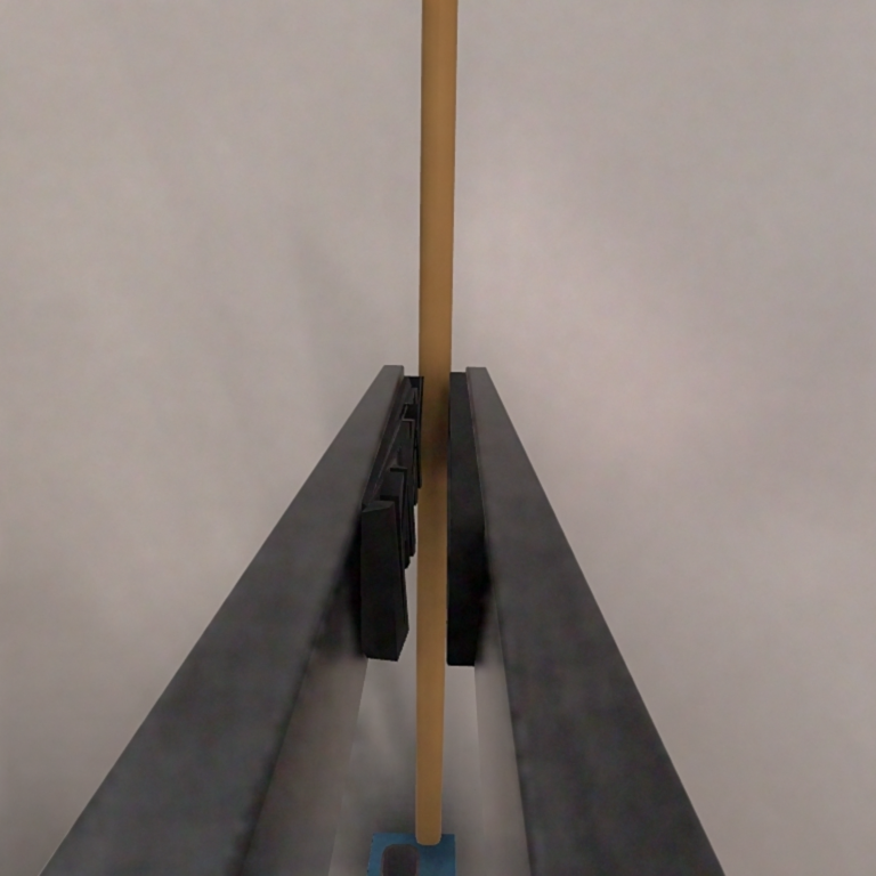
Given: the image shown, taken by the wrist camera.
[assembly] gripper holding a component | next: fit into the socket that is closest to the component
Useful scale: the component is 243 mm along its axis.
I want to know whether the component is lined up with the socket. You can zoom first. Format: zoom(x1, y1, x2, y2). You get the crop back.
zoom(340, 716, 500, 876)
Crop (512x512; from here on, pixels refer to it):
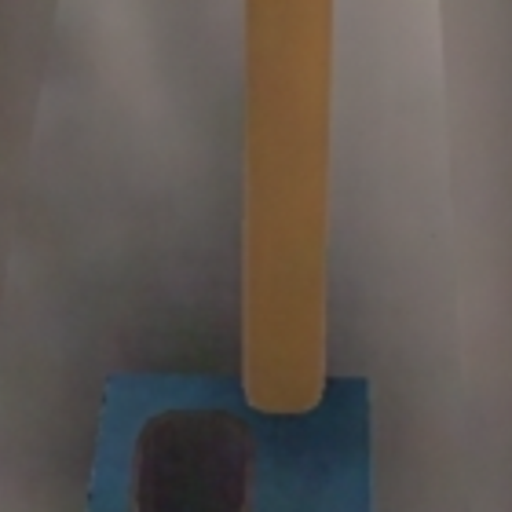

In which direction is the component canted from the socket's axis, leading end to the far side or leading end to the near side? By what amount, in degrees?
far side, 9.1°

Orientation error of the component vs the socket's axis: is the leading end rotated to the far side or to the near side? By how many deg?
far side, 9.1°

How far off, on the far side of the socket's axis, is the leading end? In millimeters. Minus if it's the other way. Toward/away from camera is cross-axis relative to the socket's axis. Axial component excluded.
4.9

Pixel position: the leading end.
[284, 373]

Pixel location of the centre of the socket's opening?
[192, 474]

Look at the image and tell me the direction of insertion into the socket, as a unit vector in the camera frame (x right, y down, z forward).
[-0.01, 0.99, 0.14]

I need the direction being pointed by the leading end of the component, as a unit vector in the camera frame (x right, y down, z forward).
[-0.02, 0.96, 0.29]

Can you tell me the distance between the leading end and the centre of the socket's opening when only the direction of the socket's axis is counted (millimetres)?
3.5 mm

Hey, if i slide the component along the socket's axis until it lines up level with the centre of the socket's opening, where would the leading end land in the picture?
[283, 408]
